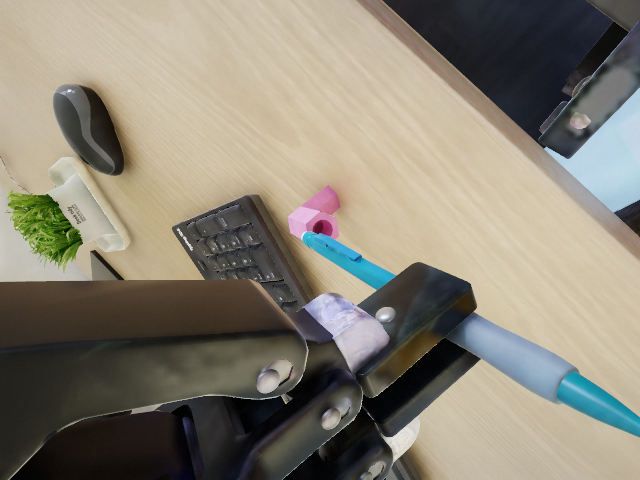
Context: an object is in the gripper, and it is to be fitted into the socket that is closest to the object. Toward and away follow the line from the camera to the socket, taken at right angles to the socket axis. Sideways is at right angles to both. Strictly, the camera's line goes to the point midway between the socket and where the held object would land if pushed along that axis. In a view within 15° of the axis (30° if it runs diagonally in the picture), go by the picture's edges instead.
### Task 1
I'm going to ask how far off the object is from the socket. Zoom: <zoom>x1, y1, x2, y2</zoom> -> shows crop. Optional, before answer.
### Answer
<zoom>250, 180, 350, 280</zoom>
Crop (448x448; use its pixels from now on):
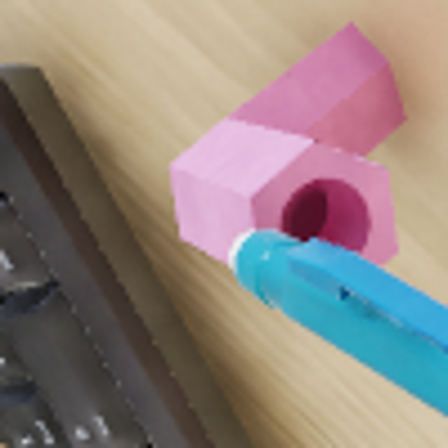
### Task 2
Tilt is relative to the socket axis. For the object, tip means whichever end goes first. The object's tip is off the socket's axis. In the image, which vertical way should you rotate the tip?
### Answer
Down
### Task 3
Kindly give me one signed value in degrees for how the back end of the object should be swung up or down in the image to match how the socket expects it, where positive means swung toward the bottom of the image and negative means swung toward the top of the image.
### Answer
-2°
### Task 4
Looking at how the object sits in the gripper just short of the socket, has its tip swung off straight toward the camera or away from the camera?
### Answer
Its tip has swung 7° toward the camera.
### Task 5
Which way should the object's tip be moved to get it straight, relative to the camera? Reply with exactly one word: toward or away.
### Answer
away
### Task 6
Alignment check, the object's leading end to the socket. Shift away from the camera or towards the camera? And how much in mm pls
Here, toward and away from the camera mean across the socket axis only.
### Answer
Away, 7.6 mm
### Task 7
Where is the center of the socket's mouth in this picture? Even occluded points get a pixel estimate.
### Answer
x=325, y=225
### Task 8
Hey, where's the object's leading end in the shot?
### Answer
x=252, y=255
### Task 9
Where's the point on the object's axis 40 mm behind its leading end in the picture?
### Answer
x=414, y=348
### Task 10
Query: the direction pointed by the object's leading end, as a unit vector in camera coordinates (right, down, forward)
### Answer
[-0.43, -0.23, 0.87]
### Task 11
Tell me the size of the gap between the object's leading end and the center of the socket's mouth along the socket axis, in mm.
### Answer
1.2 mm
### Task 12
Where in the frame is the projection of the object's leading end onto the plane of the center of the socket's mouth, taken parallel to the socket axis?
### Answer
x=249, y=253
